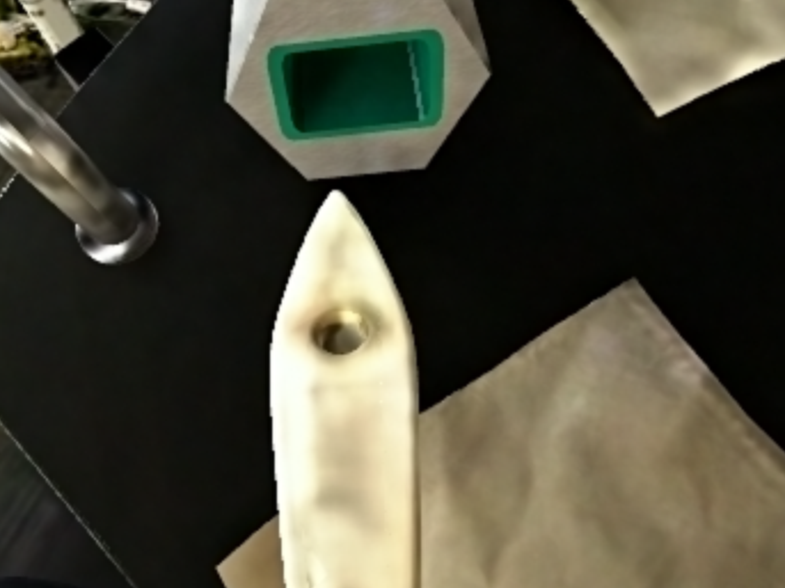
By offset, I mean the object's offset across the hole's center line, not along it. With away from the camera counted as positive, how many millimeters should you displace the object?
-9 mm
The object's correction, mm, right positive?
5 mm
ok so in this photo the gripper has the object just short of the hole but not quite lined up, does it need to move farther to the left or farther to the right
farther to the right
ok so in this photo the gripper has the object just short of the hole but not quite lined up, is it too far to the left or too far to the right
too far to the left
